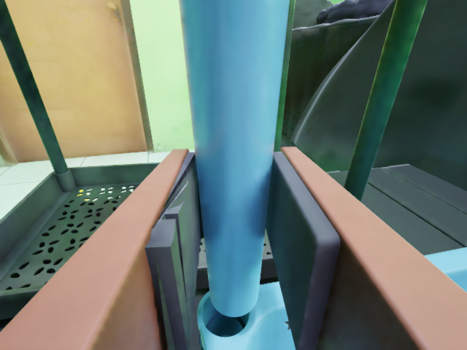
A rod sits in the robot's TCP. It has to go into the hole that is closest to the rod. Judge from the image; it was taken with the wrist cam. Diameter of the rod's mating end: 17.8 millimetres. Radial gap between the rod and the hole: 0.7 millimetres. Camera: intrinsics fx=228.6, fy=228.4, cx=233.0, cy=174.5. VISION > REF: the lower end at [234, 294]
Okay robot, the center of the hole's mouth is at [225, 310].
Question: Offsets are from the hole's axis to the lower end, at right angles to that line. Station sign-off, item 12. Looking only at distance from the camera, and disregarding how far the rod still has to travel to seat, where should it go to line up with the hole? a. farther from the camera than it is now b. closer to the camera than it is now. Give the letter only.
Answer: a
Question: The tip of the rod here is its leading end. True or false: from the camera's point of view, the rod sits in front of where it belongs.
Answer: True
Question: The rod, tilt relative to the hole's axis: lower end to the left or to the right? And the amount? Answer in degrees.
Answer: Right, 1°
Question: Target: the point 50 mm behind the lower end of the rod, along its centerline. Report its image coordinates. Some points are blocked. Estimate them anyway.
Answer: [234, 175]
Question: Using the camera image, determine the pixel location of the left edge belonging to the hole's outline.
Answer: [201, 310]
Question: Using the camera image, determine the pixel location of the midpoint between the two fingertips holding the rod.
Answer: [235, 192]
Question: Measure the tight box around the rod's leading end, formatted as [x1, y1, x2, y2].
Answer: [210, 274, 257, 319]
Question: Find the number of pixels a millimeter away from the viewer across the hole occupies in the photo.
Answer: 2.4
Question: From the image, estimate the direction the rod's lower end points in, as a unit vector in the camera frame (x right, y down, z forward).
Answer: [0.00, 0.88, 0.48]
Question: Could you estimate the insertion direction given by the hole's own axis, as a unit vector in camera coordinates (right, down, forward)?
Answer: [-0.02, 0.88, 0.48]
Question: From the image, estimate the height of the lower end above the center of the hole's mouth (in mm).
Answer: 14.2 mm
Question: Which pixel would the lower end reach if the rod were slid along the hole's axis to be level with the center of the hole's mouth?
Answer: [233, 316]
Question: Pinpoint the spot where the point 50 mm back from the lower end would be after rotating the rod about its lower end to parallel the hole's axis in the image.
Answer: [237, 176]
